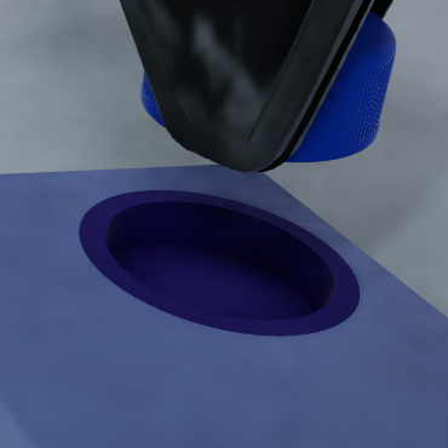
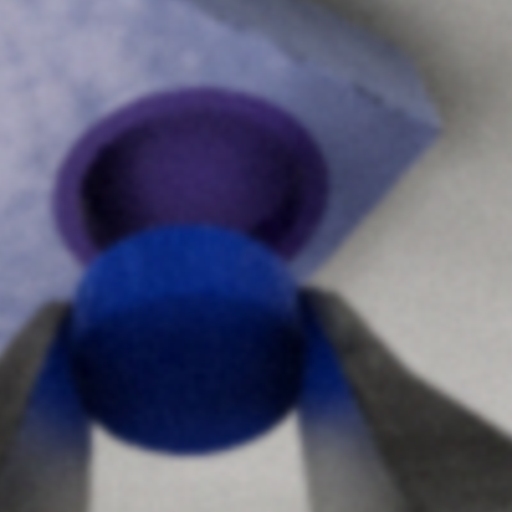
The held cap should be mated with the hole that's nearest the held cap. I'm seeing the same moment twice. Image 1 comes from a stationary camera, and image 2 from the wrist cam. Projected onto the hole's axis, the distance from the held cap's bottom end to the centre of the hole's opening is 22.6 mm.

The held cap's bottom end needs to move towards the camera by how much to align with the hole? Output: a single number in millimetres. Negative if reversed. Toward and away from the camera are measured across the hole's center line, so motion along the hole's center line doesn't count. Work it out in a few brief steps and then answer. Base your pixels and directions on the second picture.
The second picture: leading end at (187, 315), hole at (191, 201)
The first picture: leading end at (258, 110), hole at (220, 256)
Let g be the gap along the axis, d the offset away from the second picture's camera, and s the offset to the right in the second picture
s ≈ -2.7 mm
In the second picture it looks 14.8 mm out along the axis: 0.65 g + 0.76 d + 0.01 s = 14.8
In the first picture it looks 19.2 mm out along the axis: 0.9 g - 0.08 d + 0.43 s = 19.2
Solving: g = 22.6 mm, d = 0.1 mm
=> 0.1
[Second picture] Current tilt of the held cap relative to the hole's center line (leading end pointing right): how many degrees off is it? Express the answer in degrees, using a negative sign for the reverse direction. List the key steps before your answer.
Leading end at (187, 315)
10 mm back along its center line: (189, 369)
If it were straight, that would be at (194, 372)
The difference has a component of 5.3 px left
At about 7.95 px/mm, that's 5.3 / 7.95 = 0.7 mm
Its tail end leans asin(0.7 / 10) = 4° that way, so its leading end points right
=> 4
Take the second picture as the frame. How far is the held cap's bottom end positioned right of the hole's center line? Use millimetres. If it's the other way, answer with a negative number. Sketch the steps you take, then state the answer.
Leading end at (187, 315), hole at (191, 201)
Gap along the axis ≈ 22.6 mm
Pushed straight in, it lands at (173, 204)
Its miss has a component of 18.7 px left
Scale that way ≈ 6.83 px/mm
Offset = 18.7 / 6.83 = 2.7 mm
=> -2.7
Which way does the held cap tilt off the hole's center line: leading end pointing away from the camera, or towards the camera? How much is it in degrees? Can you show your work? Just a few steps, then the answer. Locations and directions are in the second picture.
If it were straight, the held cap would be seen about 46° from end-on
It's seen about 42° from end-on
Its tail end leans 46 - 42 = 4° towards the camera, so its leading end points away from the camera
=> Away, 4°
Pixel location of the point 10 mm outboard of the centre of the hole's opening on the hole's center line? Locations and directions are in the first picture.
(238, 192)
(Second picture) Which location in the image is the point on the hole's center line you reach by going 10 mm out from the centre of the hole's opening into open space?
(198, 247)
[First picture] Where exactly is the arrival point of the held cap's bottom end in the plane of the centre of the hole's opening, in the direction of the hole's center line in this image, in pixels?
(215, 263)
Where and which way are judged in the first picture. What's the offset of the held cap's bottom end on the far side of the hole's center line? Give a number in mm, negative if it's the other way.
-2.7
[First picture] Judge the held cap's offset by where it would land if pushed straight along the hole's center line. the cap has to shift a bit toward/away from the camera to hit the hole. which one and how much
away, 2.7 mm
